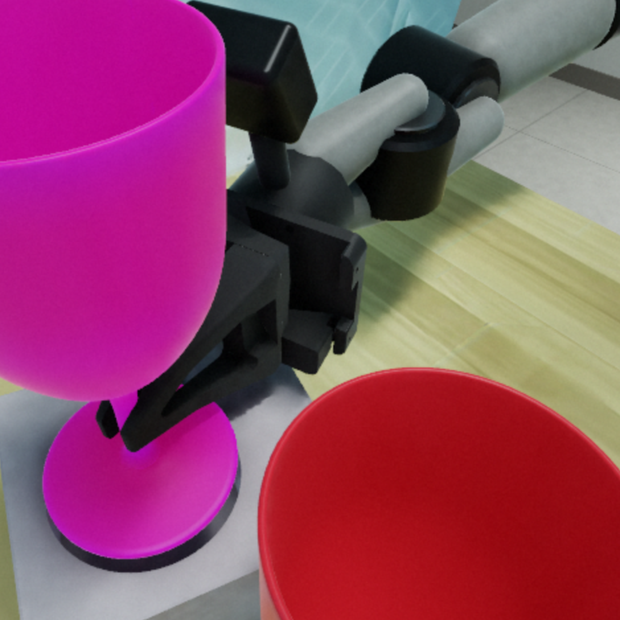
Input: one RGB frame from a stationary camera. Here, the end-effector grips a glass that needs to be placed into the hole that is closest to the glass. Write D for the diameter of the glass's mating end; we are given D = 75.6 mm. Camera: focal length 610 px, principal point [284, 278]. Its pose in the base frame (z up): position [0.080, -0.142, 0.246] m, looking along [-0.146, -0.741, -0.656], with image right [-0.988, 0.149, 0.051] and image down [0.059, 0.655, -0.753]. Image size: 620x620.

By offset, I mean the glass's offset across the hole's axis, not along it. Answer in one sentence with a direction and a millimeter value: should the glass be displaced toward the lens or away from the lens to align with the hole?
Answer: It should be displaced 1.6 mm away from the lens.

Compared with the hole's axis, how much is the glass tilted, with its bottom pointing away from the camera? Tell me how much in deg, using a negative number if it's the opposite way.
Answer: +3.0

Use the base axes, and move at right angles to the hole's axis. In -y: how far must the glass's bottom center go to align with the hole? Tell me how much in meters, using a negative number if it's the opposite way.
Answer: +0.0016

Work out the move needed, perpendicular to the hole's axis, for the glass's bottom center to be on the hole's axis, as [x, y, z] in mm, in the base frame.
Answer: [0.3, -1.6, 0.0]

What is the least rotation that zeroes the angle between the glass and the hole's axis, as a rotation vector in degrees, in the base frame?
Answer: [3, -2, 0]

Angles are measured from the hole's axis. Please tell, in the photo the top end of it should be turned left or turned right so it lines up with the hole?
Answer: right

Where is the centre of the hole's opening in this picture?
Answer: [145, 475]

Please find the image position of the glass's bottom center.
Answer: [142, 461]

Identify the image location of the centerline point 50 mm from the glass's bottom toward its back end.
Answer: [121, 388]

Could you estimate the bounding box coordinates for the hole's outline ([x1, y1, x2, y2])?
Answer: [44, 398, 240, 572]

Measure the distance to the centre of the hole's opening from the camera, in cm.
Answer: 27.1 cm

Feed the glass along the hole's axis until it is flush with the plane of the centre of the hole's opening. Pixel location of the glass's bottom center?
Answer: [145, 478]

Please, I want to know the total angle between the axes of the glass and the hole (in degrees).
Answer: 4.2°
